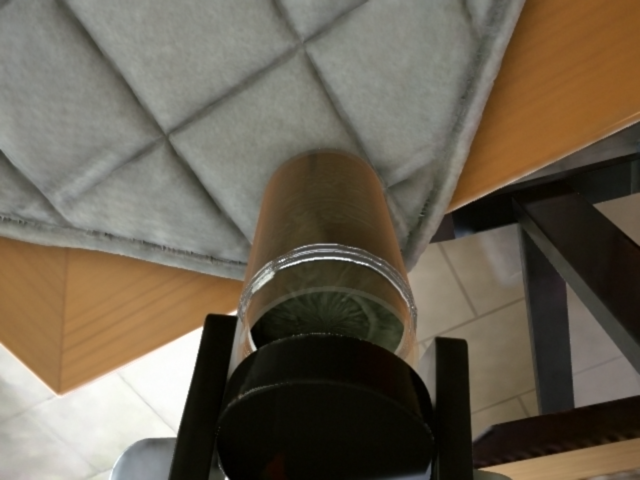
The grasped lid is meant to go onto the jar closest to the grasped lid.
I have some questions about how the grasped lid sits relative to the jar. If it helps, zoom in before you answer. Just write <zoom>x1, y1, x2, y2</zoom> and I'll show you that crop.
<zoom>120, 110, 490, 480</zoom>
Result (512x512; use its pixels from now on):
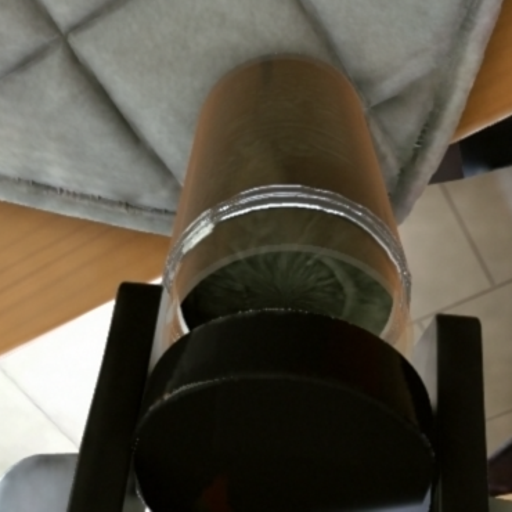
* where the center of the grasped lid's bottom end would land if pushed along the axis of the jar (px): (286, 391)
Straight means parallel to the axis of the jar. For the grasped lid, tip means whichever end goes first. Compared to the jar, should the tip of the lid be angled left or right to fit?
Left.
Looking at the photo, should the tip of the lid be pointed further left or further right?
It should be pointed further left.
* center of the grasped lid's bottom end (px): (287, 415)
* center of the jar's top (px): (287, 349)
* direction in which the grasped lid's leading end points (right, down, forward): [0.08, -0.52, 0.85]
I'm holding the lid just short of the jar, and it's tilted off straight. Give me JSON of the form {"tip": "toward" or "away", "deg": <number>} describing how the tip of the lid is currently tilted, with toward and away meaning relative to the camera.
{"tip": "toward", "deg": 3.4}
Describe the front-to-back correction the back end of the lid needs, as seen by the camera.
Leaning toward the camera
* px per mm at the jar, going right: 6.3
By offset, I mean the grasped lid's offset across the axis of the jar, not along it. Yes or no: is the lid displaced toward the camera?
No
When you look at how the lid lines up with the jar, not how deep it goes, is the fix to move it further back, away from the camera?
No
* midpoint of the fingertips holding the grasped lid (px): (294, 308)
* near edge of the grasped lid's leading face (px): (283, 307)
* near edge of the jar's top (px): (285, 242)
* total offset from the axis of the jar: 0.90 cm
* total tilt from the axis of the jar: 6.2 degrees
